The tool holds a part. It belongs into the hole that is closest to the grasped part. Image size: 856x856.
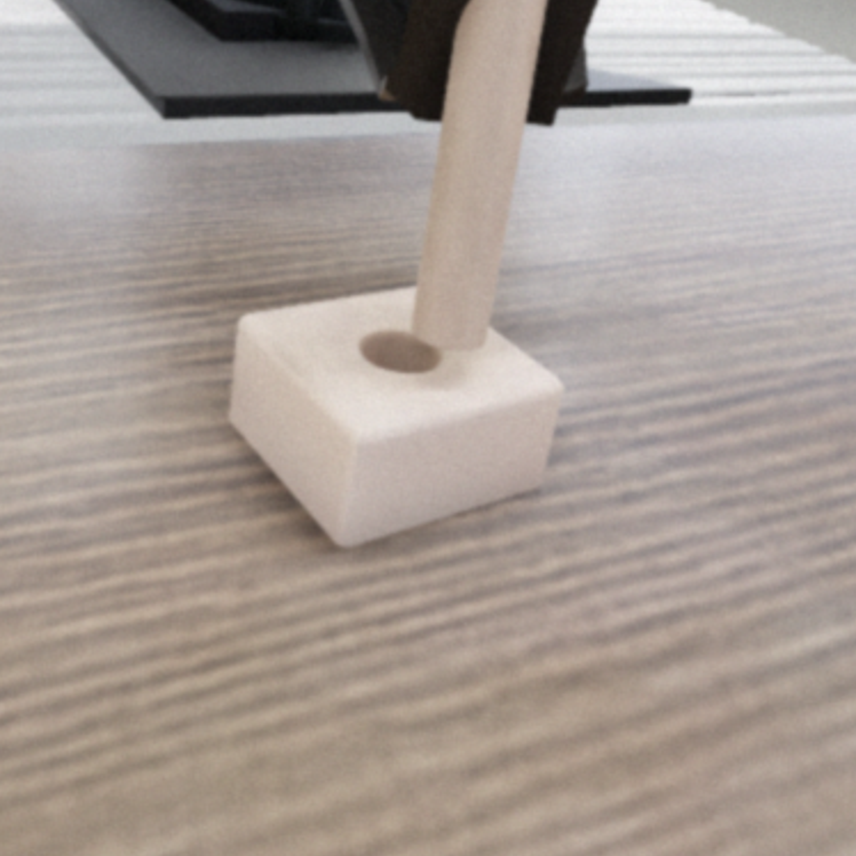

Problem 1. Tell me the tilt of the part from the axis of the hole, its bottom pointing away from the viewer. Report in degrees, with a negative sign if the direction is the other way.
-5
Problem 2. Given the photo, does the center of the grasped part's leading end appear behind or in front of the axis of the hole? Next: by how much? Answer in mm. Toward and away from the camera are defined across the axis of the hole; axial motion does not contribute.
in front, 3.2 mm
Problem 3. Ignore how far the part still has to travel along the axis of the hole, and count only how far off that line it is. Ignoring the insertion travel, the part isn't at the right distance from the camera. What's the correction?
Move it farther from the camera.
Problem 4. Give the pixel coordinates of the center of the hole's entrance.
(401, 348)
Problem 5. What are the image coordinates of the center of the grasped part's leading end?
(448, 335)
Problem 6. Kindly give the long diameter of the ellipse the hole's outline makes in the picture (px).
83 px
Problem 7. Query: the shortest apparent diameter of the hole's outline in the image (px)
40 px
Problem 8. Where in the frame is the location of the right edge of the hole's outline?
(442, 356)
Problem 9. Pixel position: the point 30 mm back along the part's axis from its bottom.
(493, 81)
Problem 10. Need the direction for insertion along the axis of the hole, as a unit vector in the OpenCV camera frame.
[-0.14, 0.89, 0.44]
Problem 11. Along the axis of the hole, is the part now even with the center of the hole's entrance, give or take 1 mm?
no
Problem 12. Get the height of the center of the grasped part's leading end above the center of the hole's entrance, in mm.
4.6 mm
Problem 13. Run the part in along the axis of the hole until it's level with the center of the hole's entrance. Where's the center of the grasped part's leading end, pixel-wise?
(441, 369)
